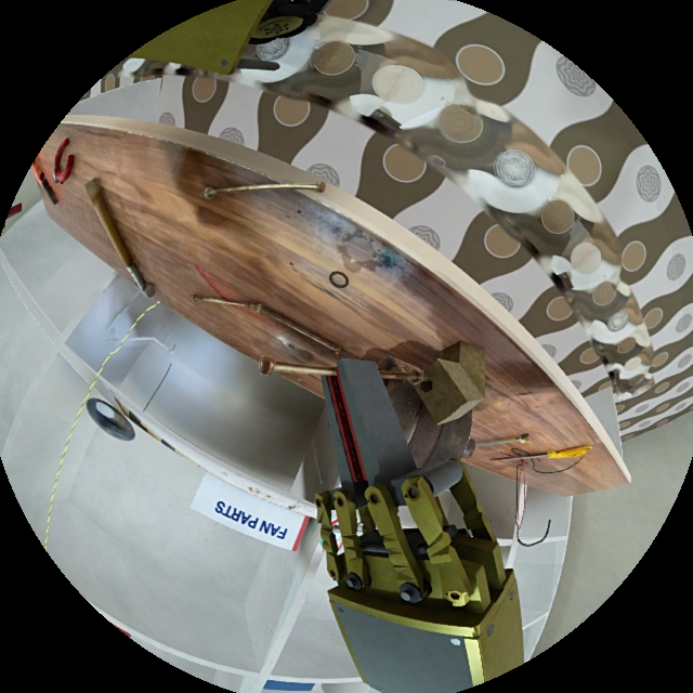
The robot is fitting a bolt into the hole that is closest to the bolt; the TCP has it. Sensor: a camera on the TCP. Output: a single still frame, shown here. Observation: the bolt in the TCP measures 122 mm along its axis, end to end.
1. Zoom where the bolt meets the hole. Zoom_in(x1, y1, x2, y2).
zoom_in(350, 320, 460, 430)
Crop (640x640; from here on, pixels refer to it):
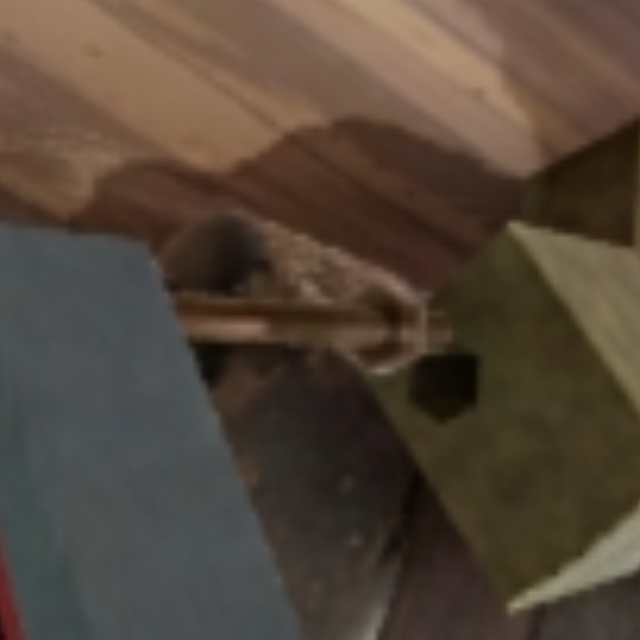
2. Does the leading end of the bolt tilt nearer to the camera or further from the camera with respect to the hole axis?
Nearer
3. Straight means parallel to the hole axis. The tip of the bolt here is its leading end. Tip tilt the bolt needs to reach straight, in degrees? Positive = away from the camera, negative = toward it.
+5°
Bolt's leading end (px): (439, 330)
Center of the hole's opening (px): (443, 379)
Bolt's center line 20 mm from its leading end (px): (347, 325)
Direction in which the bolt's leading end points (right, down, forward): [0.77, 0.12, 0.63]
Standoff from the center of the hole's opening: 2.1 mm
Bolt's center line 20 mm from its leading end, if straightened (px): (358, 325)
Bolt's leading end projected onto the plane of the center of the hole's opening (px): (446, 331)
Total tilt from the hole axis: 5°
